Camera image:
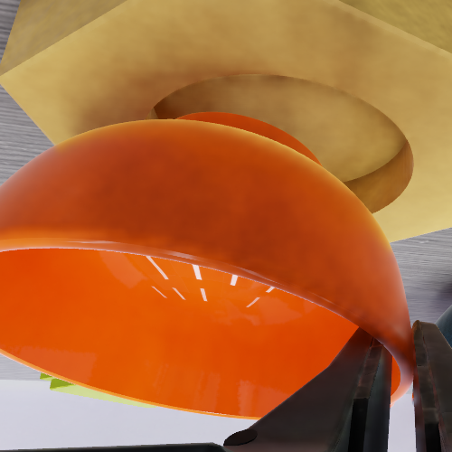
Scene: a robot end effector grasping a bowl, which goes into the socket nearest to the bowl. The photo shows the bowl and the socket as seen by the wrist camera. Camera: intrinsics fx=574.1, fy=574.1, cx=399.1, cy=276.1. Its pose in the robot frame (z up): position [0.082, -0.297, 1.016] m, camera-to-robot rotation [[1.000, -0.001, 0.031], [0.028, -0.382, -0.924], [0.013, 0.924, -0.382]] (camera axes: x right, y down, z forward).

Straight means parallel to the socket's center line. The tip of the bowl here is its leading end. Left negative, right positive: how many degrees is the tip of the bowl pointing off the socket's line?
7°

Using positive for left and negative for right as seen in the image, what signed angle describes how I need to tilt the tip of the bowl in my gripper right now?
7°

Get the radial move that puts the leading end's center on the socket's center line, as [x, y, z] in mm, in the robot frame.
[10.7, -3.9, 0.0]

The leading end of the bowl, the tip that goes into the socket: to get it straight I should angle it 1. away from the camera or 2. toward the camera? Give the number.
2

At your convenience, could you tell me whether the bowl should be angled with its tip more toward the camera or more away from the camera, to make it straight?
Toward

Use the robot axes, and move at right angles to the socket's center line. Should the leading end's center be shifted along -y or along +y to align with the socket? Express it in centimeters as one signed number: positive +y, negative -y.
-0.39

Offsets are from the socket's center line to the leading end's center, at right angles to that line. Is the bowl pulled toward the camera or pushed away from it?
pulled

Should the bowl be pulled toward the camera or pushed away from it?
pushed

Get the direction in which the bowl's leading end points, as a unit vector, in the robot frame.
[0.10, -0.11, -0.99]
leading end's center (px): [243, 172]
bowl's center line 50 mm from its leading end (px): [201, 325]
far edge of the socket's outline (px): [274, 225]
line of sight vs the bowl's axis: 54°
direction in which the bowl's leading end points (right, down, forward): [0.09, -0.87, 0.48]
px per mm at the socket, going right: 3.3
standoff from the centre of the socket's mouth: 0.48 cm
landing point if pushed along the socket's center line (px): [245, 159]
